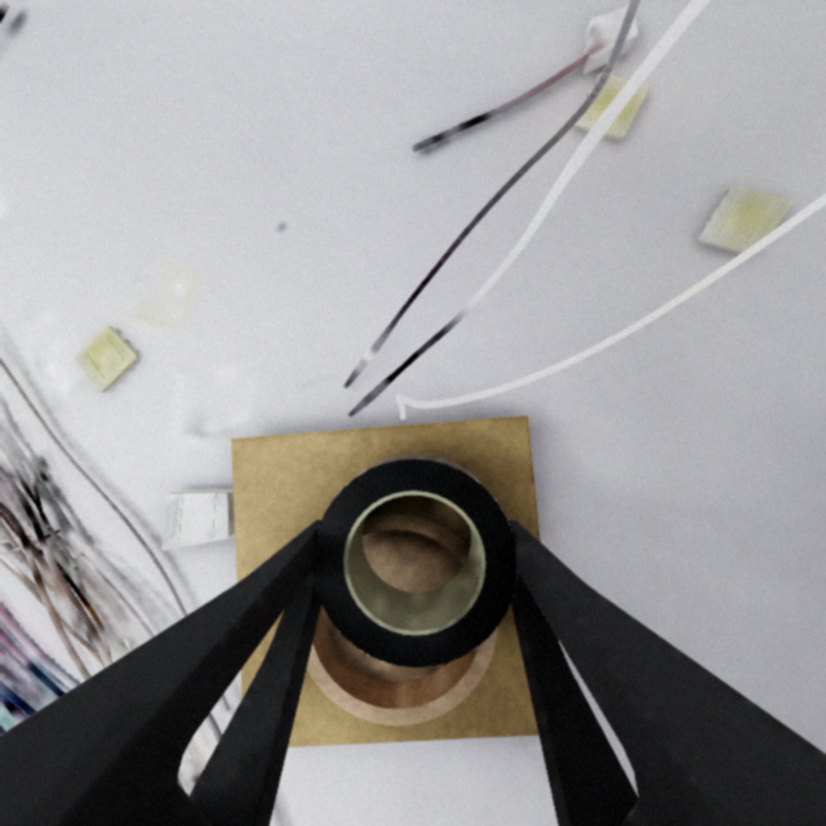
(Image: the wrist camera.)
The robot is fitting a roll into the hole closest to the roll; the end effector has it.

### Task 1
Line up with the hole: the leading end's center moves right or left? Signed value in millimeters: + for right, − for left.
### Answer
-4
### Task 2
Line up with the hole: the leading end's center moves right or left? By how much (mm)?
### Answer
left, 4 mm
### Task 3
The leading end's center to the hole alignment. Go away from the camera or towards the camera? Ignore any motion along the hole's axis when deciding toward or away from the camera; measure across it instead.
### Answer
away
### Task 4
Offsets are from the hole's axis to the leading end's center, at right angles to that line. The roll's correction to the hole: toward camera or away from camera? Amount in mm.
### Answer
Away from camera, 29 mm.
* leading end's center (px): [416, 537]
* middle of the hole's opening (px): [395, 617]
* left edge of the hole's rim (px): [310, 604]
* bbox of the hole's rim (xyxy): [310, 530, 481, 708]
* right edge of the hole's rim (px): [481, 631]
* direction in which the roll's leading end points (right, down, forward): [0.04, 0.04, 1.00]
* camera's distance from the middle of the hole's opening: 13.4 cm
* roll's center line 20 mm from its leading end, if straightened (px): [414, 559]
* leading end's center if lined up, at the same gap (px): [394, 623]
